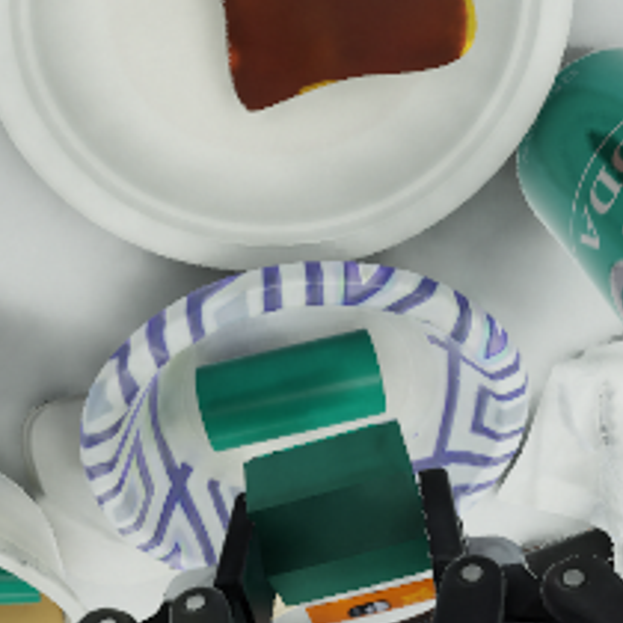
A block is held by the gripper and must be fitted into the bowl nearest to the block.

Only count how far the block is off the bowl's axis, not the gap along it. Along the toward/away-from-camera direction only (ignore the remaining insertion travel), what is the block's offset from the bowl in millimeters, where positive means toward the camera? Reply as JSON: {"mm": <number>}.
{"mm": 28}
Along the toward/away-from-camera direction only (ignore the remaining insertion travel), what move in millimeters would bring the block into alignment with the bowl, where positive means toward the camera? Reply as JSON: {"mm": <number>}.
{"mm": -28}
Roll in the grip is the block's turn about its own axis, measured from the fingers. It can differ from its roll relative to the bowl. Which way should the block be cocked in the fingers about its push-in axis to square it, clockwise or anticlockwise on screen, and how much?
clockwise, 4°
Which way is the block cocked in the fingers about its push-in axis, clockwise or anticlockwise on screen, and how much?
anticlockwise, 4°
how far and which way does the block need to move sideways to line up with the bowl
6 mm left
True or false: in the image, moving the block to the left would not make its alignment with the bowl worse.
True
